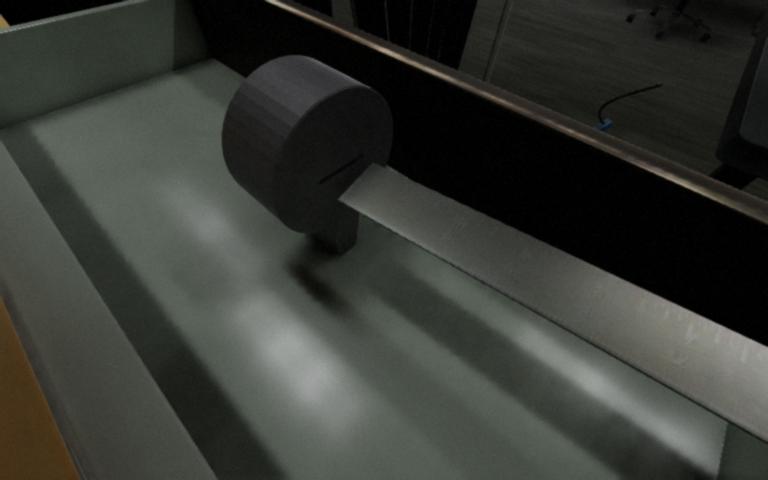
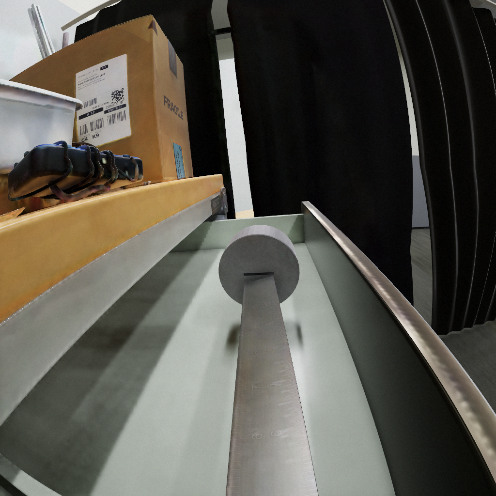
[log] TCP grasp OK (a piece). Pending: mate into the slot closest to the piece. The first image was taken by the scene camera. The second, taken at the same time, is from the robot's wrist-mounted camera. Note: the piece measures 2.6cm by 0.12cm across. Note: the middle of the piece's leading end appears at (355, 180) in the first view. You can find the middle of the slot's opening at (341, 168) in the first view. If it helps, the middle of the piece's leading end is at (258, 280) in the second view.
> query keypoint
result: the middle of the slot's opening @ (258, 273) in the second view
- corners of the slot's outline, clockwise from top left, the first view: (318, 181), (362, 153), (362, 157), (319, 185)
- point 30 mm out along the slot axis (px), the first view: (390, 202)
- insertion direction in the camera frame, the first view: [-0.74, -0.56, 0.38]
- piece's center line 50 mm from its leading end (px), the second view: (260, 305)
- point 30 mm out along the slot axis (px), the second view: (256, 289)
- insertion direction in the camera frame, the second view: [0.09, -0.31, 0.95]
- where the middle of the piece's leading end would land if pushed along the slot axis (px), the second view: (259, 276)
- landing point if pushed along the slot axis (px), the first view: (342, 171)

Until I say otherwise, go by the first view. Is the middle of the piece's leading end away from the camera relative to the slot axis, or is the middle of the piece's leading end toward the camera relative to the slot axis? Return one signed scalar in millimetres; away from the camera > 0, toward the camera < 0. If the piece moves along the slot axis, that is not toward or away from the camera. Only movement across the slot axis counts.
1.9

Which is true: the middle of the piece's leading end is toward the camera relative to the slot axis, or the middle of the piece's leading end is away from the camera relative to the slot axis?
away

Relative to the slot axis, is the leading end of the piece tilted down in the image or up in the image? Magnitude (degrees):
down, 6°

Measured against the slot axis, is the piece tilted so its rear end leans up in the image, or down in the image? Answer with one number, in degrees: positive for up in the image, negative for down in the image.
6

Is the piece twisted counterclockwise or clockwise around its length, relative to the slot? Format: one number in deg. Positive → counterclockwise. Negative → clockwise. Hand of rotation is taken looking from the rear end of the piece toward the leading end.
11

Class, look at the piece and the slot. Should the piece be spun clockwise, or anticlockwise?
clockwise
